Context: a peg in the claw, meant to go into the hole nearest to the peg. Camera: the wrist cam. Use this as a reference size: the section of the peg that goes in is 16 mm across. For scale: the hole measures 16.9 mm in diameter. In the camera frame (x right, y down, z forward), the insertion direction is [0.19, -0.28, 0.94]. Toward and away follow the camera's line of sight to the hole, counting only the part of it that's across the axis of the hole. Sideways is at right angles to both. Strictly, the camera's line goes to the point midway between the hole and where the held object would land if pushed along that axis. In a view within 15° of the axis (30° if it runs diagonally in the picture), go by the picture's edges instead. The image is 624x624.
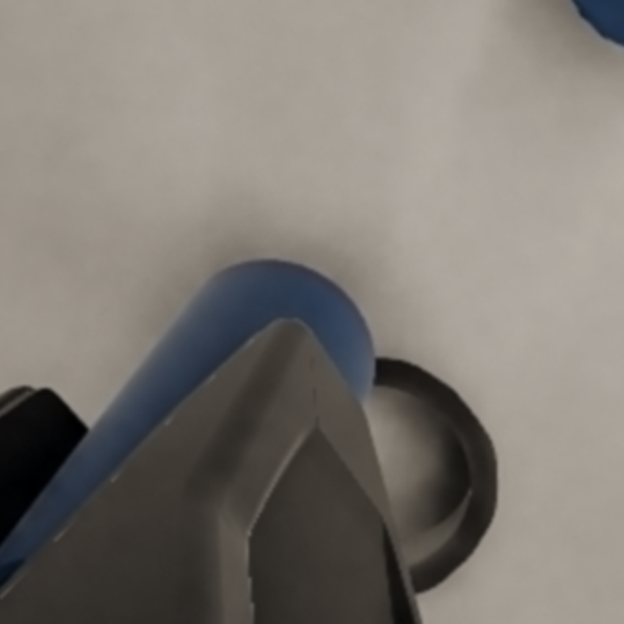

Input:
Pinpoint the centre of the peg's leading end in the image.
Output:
[275, 355]

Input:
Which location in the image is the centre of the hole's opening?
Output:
[370, 480]

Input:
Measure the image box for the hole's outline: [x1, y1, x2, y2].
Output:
[271, 384, 469, 573]

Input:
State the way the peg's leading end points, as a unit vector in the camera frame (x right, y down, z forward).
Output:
[0.22, -0.37, 0.90]

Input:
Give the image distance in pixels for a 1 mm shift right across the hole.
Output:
11.7

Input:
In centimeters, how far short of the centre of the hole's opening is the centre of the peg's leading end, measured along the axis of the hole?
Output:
1.0 cm

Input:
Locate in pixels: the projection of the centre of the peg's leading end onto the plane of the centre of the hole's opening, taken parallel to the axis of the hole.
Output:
[297, 323]

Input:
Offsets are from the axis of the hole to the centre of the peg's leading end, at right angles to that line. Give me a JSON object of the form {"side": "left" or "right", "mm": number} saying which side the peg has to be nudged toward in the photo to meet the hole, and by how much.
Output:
{"side": "right", "mm": 12}

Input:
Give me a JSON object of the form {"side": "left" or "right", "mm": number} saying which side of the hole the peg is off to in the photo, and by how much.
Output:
{"side": "left", "mm": 12}

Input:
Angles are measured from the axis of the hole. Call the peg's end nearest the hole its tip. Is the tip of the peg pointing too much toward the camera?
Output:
Yes

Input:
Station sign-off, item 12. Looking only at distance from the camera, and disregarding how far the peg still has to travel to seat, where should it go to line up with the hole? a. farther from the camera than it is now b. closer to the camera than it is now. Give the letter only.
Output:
a

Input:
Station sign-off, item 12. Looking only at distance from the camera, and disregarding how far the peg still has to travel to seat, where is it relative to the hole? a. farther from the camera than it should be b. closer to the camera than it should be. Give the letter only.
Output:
b

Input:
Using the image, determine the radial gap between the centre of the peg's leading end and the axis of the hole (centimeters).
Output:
1.5
